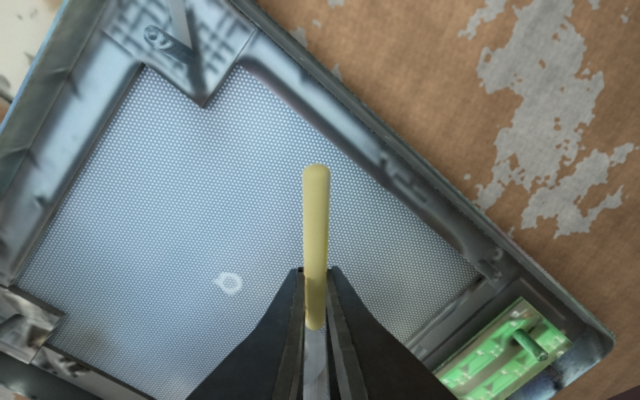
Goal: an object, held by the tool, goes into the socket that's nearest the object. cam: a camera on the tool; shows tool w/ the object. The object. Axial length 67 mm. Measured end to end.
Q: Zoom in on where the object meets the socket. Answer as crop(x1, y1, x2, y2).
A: crop(260, 260, 400, 400)
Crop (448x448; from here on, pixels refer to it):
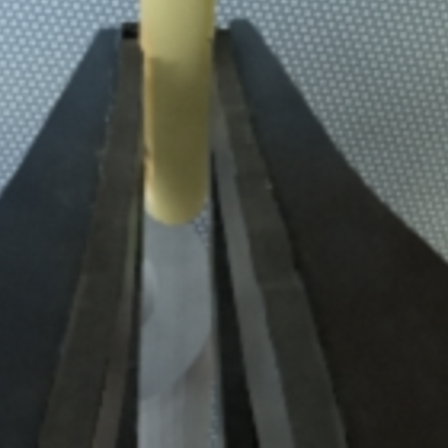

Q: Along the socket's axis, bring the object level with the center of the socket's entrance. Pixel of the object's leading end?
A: [173, 295]

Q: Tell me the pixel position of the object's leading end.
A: [174, 205]

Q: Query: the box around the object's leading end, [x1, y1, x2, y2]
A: [145, 180, 203, 232]

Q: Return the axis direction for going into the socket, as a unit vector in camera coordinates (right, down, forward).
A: [-0.02, 0.87, 0.49]

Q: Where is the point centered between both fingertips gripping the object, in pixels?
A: [176, 66]

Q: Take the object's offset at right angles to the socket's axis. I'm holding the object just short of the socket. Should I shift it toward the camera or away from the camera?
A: I should shift it away from the camera.

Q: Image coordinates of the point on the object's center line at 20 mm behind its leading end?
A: [176, 91]

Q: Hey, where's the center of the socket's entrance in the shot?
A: [111, 290]

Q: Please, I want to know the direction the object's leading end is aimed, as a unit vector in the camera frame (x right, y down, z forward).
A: [-0.02, 0.88, 0.48]

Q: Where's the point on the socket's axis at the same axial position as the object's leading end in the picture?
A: [107, 199]
